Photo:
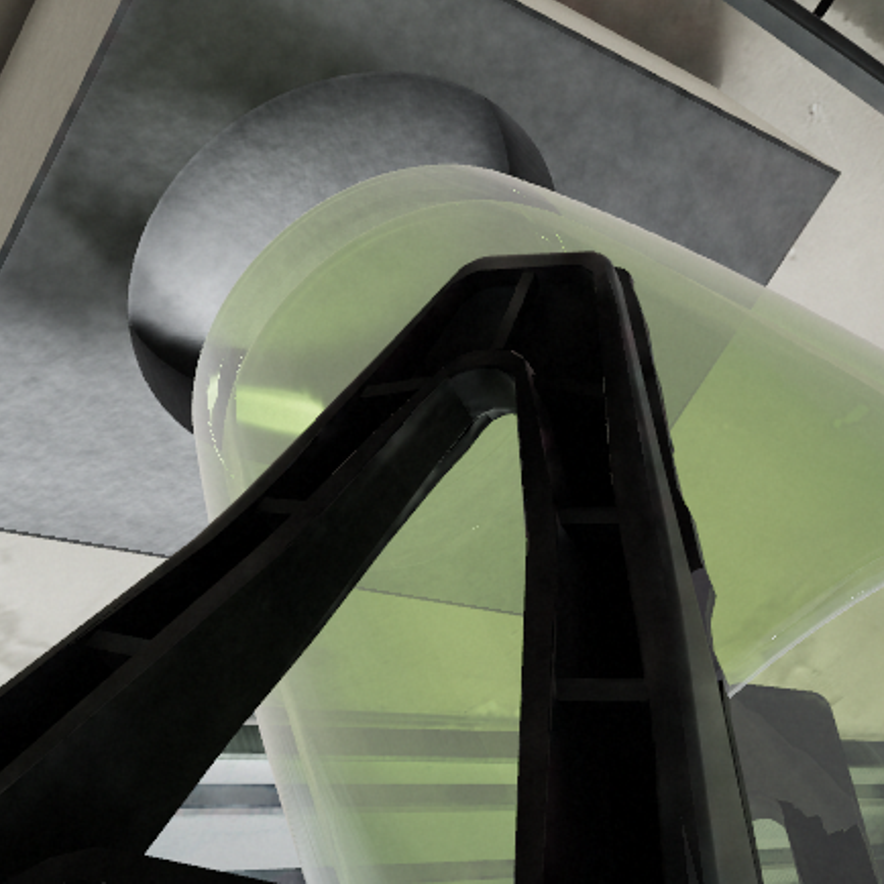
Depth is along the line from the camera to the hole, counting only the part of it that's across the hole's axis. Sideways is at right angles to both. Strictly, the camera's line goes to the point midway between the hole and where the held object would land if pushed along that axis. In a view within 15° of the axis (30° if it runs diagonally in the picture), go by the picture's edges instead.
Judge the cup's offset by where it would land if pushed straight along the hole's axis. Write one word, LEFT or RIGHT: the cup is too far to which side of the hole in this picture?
LEFT

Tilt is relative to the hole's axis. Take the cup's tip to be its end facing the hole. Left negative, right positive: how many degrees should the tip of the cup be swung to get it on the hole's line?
5°

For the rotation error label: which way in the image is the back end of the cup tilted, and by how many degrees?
Right, 5°
